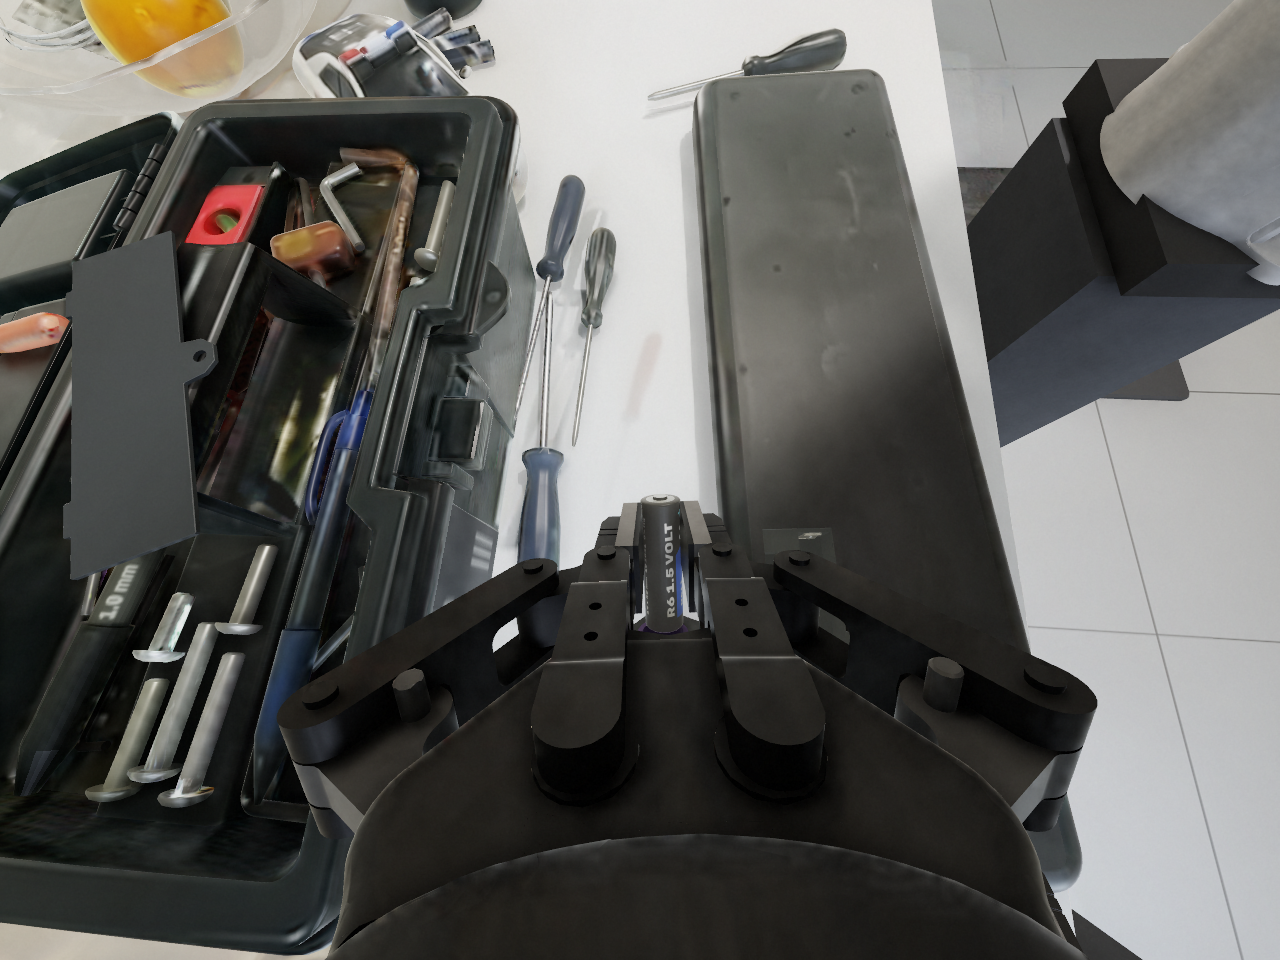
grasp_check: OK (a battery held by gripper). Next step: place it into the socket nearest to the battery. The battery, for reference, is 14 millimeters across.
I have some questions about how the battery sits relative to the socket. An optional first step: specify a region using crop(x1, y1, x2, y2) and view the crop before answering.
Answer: crop(570, 480, 770, 680)
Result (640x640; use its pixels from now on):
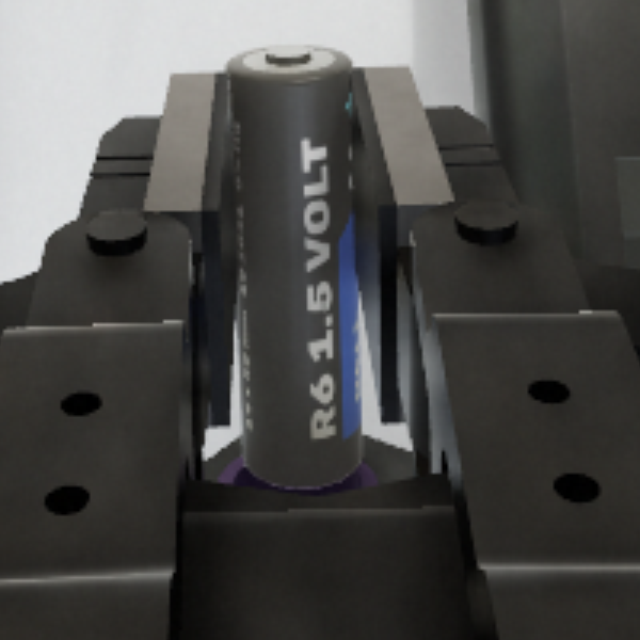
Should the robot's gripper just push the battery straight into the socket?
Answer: Not yet. Shift the battery 0.7 mm to the left and 3.9 mm nearer to the camera. Then slide it straight in.
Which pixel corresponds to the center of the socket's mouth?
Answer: (297, 485)
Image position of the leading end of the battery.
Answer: (302, 458)
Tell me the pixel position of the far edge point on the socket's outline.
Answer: (296, 450)
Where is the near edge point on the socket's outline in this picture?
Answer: (298, 524)
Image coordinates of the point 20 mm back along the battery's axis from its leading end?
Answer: (297, 300)
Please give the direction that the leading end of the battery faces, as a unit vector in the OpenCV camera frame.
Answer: [0.04, 0.97, 0.23]
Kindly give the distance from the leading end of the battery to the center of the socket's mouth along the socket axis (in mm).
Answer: 1.0
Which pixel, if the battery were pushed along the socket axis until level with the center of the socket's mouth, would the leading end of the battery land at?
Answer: (302, 466)
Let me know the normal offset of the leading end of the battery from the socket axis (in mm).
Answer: 4.0
